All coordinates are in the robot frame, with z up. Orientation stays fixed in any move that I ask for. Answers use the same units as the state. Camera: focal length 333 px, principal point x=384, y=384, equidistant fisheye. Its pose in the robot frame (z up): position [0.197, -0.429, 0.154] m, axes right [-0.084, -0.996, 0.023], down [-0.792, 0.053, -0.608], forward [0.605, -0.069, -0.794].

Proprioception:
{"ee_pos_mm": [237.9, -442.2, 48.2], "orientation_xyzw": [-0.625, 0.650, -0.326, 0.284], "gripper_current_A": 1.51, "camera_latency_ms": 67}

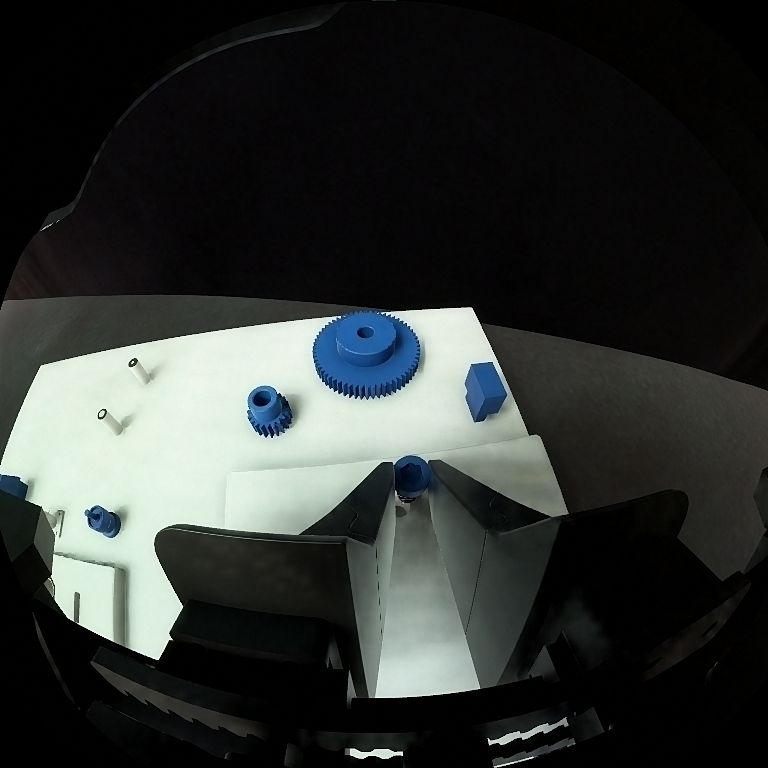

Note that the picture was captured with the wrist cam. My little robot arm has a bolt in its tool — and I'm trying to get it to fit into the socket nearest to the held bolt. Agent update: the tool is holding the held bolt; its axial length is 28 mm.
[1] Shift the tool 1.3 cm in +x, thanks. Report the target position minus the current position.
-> [13.0, 0.0, 0.0]
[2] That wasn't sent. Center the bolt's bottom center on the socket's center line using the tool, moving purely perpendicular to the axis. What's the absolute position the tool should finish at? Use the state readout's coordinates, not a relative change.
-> [234.6, -439.0, 48.2]
